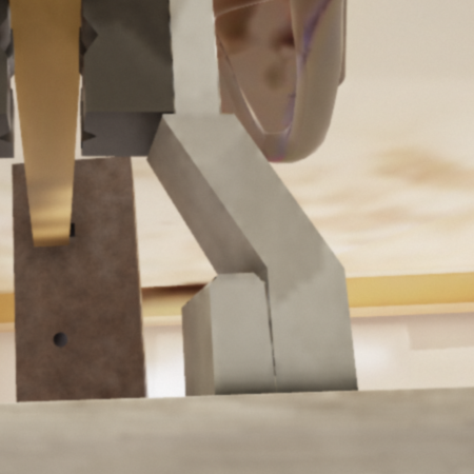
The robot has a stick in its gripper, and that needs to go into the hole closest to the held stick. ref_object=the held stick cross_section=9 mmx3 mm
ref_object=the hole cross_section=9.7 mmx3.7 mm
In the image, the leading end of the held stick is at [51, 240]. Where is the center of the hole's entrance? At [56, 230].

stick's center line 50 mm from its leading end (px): [50, 191]
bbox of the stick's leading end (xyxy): [33, 233, 68, 246]
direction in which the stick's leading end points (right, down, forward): [-0.06, 0.33, 0.94]
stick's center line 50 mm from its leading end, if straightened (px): [23, 188]
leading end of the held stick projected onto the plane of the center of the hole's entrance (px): [54, 247]
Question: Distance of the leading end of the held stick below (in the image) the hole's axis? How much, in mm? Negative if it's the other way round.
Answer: 4
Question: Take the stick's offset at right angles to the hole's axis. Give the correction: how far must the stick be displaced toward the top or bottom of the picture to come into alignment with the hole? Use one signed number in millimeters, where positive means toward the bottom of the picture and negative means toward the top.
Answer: -4 mm
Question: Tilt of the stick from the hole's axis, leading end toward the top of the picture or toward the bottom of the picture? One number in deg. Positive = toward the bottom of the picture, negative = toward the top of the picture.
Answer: -1
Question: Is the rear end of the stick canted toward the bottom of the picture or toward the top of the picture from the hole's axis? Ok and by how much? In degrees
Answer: down, 1 deg
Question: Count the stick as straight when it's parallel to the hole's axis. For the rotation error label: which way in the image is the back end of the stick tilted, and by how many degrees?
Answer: Right, 6°
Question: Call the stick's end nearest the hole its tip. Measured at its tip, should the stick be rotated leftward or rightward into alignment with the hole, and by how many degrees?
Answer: Rightward, 6°
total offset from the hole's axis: 4 mm
